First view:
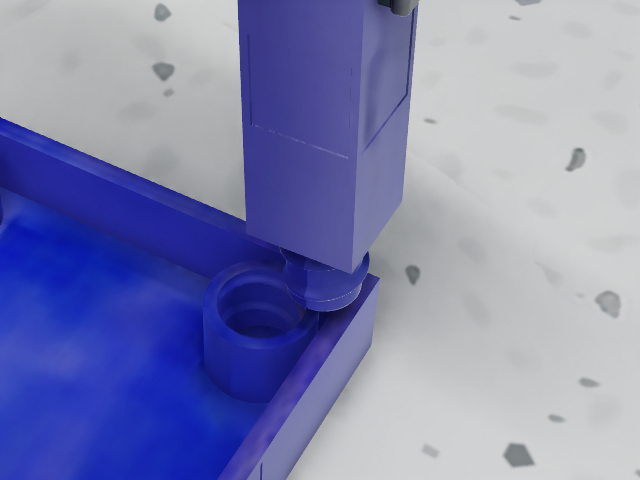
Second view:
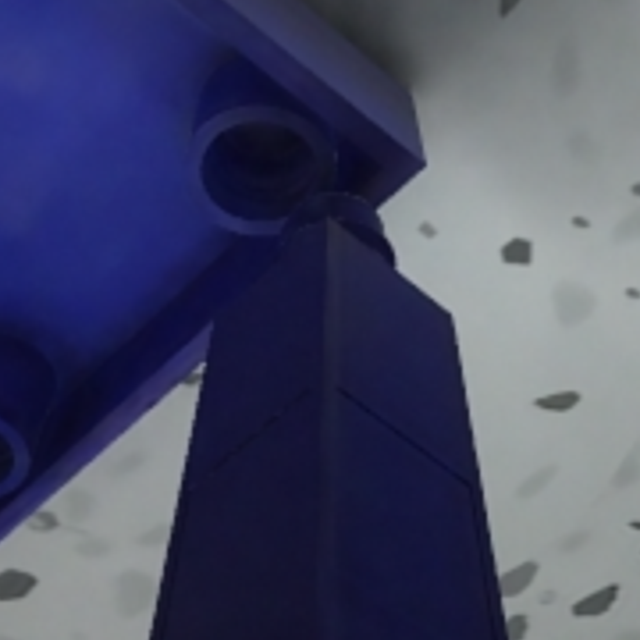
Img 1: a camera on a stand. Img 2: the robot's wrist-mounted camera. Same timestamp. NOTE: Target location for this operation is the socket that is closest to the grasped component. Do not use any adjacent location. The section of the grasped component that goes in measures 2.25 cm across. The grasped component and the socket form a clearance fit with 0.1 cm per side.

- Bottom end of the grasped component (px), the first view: [323, 284]
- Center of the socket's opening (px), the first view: [261, 303]
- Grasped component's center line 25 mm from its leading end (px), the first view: [325, 218]
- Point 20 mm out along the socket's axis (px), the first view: [262, 255]
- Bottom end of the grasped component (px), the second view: [334, 233]
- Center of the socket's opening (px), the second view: [259, 172]
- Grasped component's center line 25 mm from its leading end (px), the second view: [332, 315]
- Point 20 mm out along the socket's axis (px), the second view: [253, 230]
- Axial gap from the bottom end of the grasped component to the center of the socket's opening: 11.8 mm
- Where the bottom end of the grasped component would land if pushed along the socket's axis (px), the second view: [333, 199]
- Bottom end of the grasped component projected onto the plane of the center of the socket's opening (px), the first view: [321, 312]
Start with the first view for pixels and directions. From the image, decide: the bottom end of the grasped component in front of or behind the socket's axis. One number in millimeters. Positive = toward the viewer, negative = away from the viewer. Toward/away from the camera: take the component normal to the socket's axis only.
2.1
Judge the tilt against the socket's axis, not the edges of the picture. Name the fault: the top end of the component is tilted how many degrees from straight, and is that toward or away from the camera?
2 degrees away from the camera
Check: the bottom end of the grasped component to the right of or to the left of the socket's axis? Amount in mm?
16.9 mm right
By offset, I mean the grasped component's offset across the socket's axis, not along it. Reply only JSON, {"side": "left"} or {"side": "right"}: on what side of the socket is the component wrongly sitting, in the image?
{"side": "right"}
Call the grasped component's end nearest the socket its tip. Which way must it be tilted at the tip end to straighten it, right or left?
left
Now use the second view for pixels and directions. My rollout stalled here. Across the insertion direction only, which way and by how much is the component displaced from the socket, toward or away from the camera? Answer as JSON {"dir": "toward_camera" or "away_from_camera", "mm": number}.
{"dir": "away_from_camera", "mm": 6.1}
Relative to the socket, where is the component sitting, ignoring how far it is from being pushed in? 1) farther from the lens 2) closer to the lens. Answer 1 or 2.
1
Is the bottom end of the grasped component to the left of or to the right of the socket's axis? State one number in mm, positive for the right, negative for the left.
15.8
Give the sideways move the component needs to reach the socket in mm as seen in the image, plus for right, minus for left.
-15.8 mm
